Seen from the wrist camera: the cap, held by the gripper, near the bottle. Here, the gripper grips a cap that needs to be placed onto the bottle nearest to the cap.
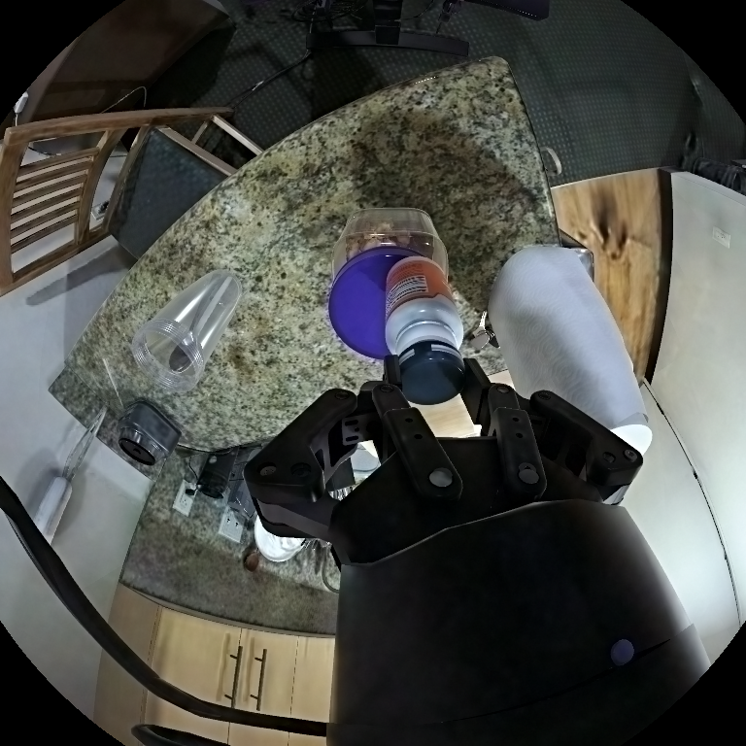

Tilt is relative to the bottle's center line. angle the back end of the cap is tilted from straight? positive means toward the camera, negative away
-4.6°
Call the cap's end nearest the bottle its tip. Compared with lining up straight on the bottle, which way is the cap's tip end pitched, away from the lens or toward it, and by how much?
Toward the lens, 4.6°
